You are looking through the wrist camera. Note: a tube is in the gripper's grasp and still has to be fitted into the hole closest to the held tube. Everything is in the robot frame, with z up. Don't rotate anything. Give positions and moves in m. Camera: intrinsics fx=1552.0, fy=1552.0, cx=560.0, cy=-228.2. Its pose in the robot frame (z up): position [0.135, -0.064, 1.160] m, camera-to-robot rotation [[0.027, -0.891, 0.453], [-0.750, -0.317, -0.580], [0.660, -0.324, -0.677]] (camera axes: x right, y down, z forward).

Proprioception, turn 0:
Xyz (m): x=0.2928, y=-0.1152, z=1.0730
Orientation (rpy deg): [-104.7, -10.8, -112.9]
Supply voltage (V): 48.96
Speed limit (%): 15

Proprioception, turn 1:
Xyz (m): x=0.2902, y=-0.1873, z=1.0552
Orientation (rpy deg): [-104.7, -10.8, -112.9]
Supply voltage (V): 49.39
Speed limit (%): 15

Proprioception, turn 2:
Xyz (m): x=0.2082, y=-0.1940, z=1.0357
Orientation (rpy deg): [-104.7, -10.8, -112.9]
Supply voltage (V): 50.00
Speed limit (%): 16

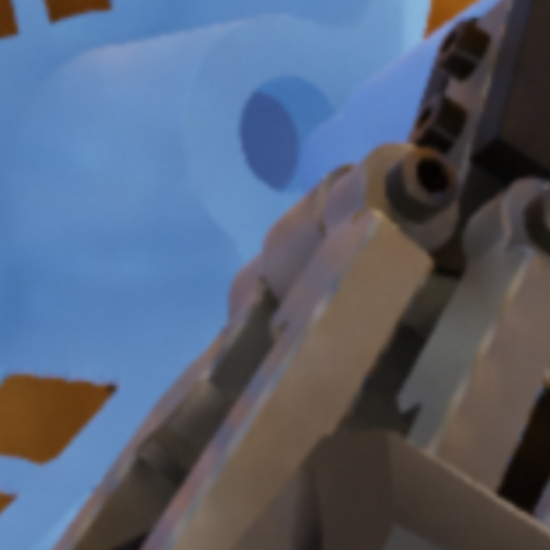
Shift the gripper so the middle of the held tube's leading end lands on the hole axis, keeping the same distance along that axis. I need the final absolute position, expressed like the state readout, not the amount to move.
x=0.2136, y=-0.1846, z=1.0357

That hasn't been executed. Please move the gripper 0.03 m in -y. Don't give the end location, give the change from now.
x=0.0000, y=-0.0300, z=0.0000

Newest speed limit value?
16%

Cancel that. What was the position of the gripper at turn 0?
x=0.2928, y=-0.1152, z=1.0730
